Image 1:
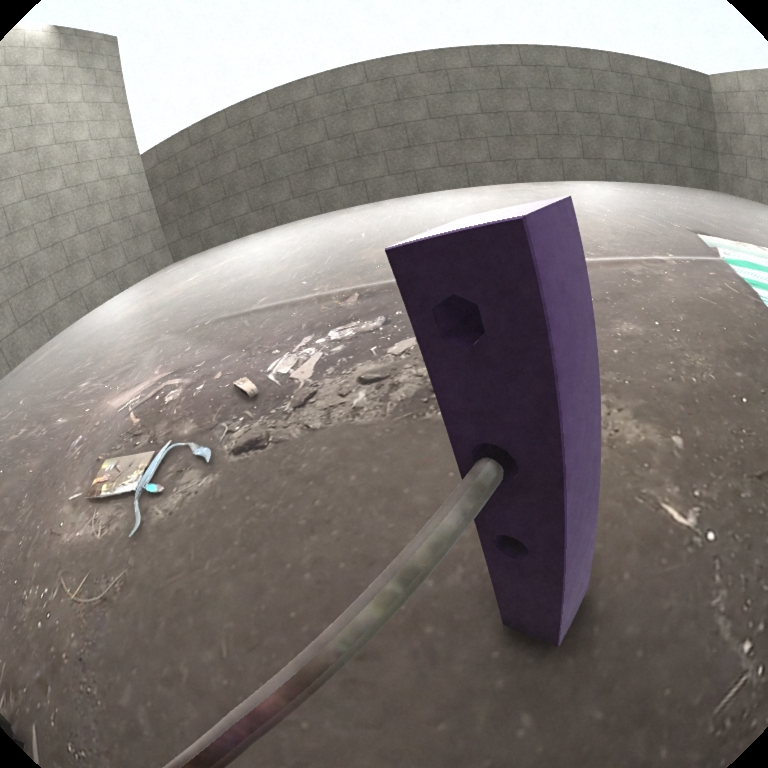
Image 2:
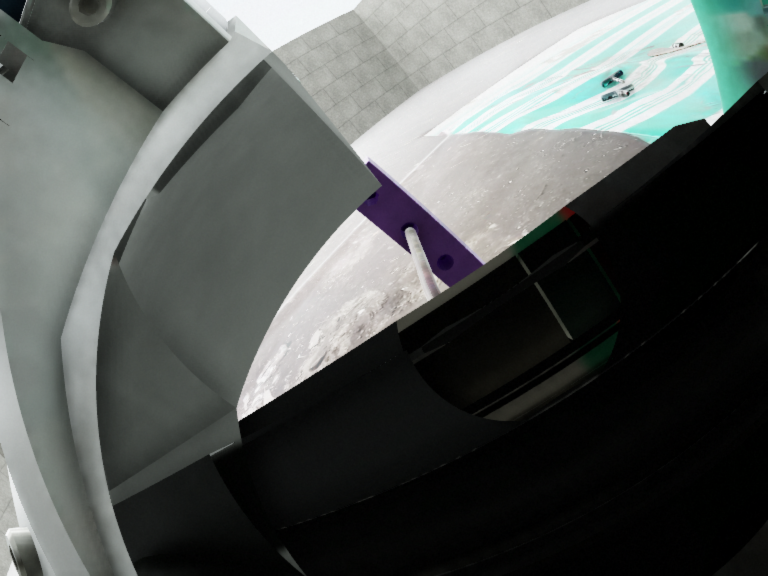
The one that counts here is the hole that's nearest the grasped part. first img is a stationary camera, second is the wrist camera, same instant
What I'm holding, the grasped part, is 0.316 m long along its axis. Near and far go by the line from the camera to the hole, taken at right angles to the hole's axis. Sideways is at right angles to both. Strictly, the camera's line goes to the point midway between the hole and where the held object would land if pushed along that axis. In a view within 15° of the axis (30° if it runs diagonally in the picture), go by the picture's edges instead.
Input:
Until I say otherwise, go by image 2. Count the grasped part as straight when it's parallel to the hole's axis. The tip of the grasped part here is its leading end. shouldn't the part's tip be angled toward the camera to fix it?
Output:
no

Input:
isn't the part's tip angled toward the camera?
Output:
yes
